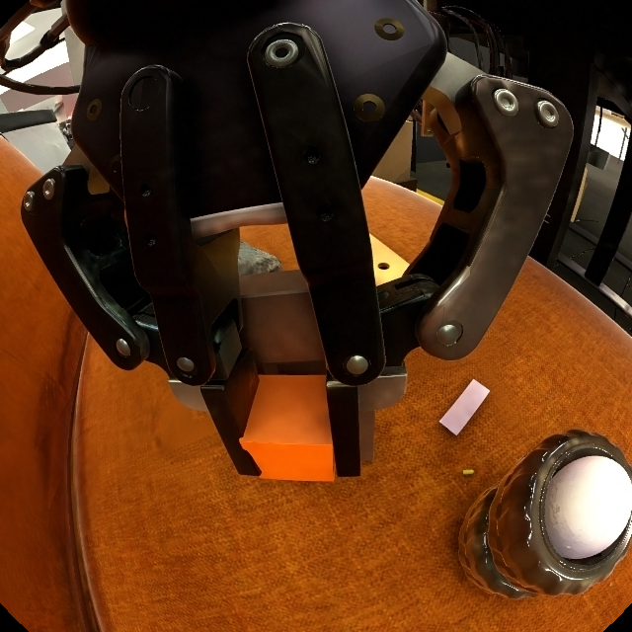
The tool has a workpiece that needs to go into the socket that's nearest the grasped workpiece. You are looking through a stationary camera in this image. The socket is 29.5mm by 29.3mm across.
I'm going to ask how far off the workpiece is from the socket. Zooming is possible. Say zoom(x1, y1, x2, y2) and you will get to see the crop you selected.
zoom(200, 310, 390, 500)
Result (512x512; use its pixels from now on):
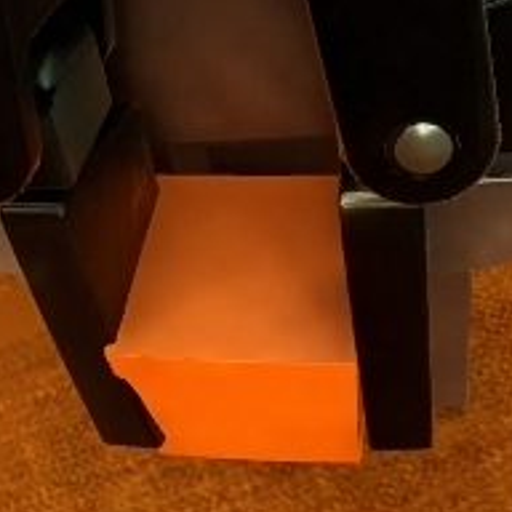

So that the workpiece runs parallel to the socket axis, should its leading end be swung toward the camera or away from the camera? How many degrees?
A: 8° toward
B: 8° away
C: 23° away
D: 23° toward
B

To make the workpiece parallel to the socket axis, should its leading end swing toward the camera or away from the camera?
Away

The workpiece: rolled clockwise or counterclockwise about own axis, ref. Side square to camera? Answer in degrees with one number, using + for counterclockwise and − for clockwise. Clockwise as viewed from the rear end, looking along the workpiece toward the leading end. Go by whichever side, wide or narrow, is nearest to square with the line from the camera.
+11

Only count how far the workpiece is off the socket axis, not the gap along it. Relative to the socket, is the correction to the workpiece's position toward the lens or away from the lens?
Toward the lens

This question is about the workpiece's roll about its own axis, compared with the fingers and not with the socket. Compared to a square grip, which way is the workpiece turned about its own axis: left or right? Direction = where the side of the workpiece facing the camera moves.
Right

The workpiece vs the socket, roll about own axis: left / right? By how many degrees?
Right, 3°

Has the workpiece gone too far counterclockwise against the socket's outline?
No

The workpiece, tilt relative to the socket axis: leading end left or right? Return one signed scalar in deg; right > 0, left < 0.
-2

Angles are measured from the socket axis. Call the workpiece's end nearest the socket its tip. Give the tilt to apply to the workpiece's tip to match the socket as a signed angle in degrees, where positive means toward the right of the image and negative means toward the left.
+2°

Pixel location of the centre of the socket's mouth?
(298, 229)

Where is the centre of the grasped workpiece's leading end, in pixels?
(264, 241)

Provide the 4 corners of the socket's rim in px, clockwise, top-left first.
(165, 143), (406, 130), (416, 301), (211, 307)

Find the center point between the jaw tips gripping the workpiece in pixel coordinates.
(266, 386)

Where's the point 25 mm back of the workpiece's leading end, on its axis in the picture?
(243, 414)

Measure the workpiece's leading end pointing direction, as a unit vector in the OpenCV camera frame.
[0.05, -0.57, 0.82]

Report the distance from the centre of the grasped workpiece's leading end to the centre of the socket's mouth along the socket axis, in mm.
2.1 mm

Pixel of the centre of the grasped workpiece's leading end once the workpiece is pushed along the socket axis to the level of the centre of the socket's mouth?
(266, 230)

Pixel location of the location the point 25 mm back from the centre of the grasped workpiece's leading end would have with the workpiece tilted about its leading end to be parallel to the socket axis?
(237, 397)

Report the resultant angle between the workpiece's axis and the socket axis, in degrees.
9°

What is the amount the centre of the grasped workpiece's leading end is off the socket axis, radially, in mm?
4.3 mm
